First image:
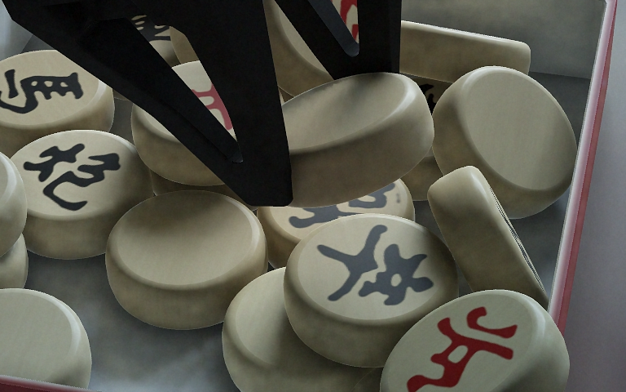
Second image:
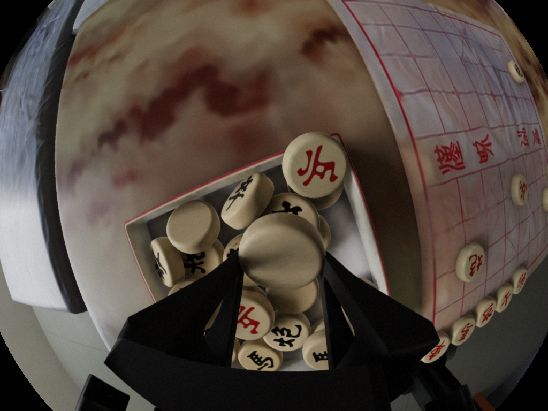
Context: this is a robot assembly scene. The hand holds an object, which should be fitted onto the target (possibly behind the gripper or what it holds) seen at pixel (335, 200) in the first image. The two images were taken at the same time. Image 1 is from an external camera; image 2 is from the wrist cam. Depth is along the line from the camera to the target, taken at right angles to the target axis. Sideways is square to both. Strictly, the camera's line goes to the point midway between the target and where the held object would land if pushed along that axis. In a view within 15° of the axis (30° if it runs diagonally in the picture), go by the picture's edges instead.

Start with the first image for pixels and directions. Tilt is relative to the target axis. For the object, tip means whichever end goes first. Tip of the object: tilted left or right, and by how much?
Right by 18°
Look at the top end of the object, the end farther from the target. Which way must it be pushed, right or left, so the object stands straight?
Right
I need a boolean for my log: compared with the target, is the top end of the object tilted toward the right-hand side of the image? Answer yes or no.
no
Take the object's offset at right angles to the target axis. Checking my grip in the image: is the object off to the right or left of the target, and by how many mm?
Right, 4.6 mm
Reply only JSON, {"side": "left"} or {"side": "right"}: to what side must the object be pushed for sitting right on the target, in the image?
{"side": "left"}
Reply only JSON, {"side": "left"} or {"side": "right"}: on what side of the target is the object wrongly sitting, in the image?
{"side": "right"}
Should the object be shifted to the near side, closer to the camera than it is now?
No
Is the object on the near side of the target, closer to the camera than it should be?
Yes
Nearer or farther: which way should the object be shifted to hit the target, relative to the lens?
Farther
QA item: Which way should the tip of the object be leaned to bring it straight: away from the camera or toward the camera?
The tip should be leaned 16° away from the camera.
